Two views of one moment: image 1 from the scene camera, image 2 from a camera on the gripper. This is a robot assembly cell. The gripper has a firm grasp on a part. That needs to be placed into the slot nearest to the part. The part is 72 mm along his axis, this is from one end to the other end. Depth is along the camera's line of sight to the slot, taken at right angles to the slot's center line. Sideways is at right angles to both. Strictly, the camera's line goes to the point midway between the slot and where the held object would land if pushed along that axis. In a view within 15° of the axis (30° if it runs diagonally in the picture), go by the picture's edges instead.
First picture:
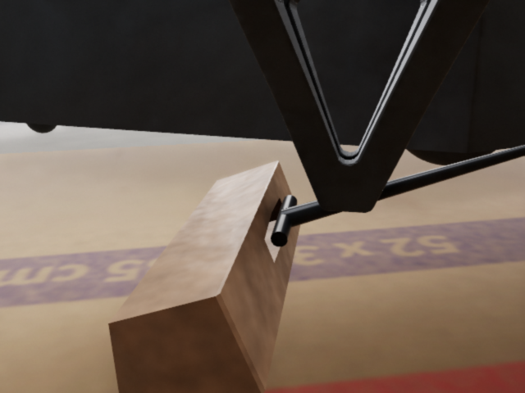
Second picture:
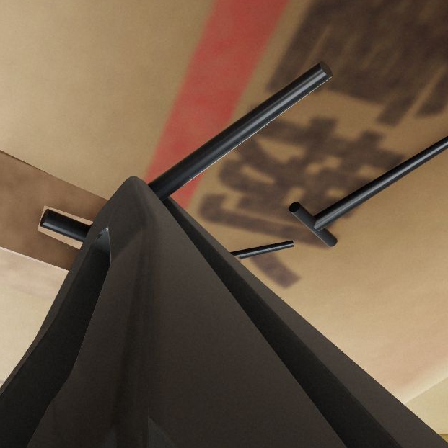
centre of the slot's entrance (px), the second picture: (94, 238)
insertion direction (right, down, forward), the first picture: [-0.92, 0.28, 0.28]
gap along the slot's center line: 0 mm
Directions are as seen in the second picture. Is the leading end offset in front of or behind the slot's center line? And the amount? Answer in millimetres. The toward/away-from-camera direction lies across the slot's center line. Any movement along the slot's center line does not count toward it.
in front, 2 mm
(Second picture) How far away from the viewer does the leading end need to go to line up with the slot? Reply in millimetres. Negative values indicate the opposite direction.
2
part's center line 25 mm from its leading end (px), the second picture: (141, 202)
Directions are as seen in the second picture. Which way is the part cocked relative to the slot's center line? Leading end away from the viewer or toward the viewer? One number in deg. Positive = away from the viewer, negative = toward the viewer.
-0.2
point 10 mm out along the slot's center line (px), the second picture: (113, 225)
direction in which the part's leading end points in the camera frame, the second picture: [-0.54, 0.42, 0.73]
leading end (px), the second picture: (89, 240)
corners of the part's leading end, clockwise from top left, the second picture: (42, 213), (134, 250), (132, 264), (38, 228)
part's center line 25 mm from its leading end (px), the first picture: (357, 198)
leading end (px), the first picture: (277, 220)
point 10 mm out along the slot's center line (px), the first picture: (308, 217)
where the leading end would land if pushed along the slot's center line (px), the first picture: (276, 221)
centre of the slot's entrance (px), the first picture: (277, 226)
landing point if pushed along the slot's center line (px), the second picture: (88, 240)
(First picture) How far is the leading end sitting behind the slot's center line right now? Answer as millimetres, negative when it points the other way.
1
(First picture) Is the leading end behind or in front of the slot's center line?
behind
